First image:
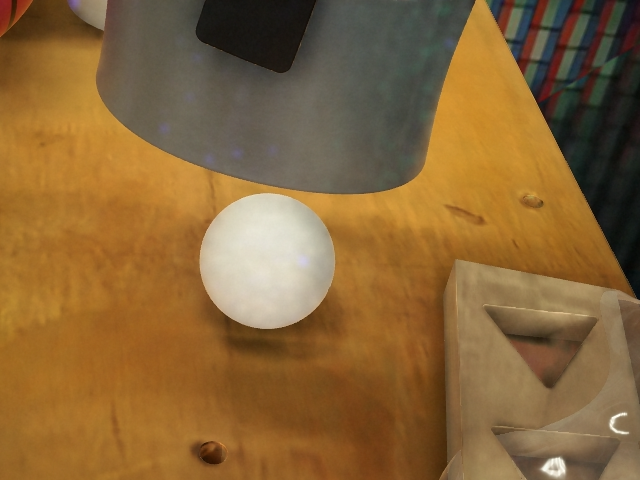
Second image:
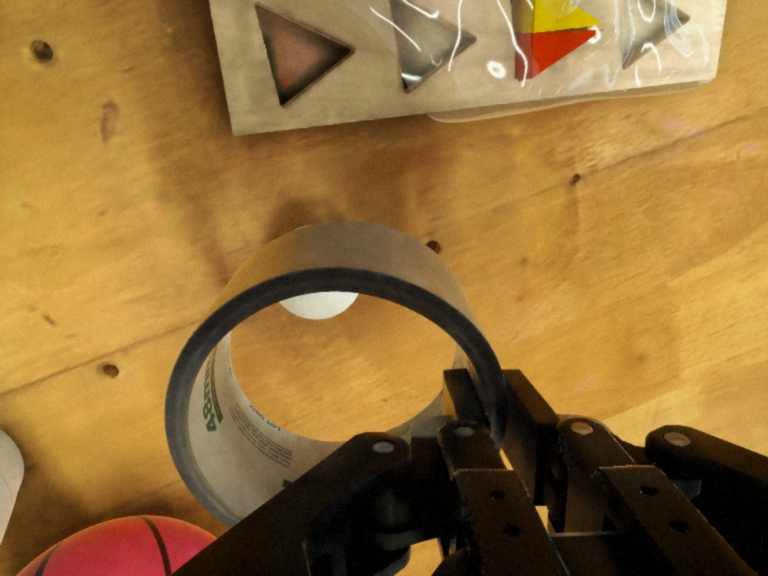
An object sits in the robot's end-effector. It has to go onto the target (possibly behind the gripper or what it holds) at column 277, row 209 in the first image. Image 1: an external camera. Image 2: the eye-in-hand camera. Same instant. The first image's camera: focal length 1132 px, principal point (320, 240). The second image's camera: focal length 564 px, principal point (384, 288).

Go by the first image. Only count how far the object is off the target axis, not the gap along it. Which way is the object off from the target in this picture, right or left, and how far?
Left, 8.6 mm
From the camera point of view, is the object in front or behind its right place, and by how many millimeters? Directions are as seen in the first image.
In front, 1.2 mm
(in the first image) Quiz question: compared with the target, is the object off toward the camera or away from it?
Toward it
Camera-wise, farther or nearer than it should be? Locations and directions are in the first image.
Nearer
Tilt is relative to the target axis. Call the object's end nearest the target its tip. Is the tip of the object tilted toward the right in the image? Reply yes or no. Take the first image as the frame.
no
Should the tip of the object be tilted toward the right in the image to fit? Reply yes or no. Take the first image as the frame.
yes
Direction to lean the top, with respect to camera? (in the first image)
Toward the camera.
